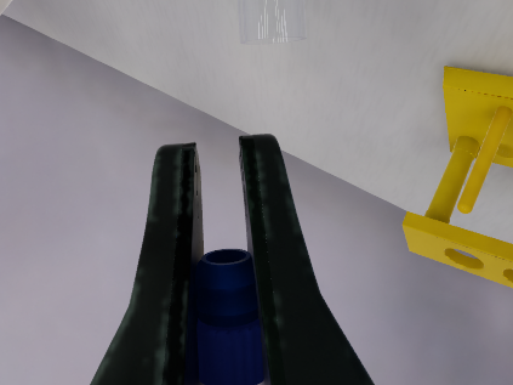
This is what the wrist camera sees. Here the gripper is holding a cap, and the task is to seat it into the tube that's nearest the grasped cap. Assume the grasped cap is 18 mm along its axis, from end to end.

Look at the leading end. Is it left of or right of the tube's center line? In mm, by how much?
10.0 mm left
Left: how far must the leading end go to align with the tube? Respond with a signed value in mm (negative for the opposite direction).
-10.0
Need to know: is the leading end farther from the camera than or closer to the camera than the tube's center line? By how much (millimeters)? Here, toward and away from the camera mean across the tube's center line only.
17.9 mm closer
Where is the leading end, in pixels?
(226, 256)
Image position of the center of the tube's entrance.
(273, 40)
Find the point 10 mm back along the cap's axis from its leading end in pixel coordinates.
(230, 319)
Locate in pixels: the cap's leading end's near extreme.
(224, 267)
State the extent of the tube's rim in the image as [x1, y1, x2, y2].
[244, 37, 301, 43]
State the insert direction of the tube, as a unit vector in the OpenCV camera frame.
[-0.07, -0.99, -0.08]
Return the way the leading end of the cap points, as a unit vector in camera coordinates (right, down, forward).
[-0.07, -0.99, -0.09]
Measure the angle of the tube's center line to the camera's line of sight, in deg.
85
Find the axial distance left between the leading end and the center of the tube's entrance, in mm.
33.5
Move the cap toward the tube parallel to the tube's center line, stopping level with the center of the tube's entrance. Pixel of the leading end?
(210, 34)
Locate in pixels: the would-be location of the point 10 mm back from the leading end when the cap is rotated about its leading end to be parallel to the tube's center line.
(230, 320)
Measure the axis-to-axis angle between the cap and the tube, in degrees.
1
